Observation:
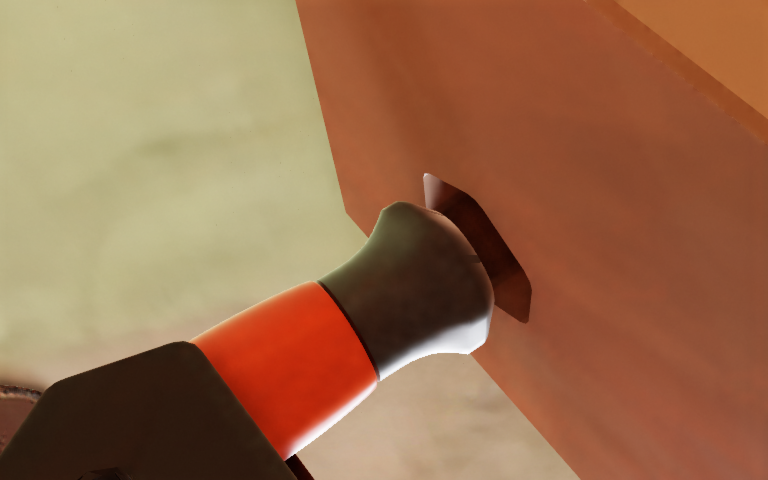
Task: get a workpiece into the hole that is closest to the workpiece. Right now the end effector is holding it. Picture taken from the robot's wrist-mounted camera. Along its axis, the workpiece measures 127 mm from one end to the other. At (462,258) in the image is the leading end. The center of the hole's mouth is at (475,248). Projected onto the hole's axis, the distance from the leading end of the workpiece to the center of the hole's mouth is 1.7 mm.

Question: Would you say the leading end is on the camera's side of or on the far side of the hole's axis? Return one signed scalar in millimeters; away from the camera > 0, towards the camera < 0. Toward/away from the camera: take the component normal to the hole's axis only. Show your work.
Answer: Leading end at (462,258), hole at (475,248)
Gap along the axis ≈ 1.7 mm
Pushed straight in, it lands at (474,249)
Its miss has a component of 0.7 px away from the camera
Scale that way ≈ 2.98 px/mm
Offset = 0.7 / 2.98 = 0.2 mm
Answer: 0.2

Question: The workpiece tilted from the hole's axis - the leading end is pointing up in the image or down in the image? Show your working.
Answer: Leading end at (462,258)
20 mm back along its center line: (299,360)
If it were straight, that would be at (305,369)
The difference has a component of 10.8 px up in the image
At about 10.04 px/mm, that's 10.8 / 10.04 = 1.1 mm
Its tail end leans asin(1.1 / 20) = 3° that way, so its leading end points down in the image
Answer: Down
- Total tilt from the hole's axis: 3°
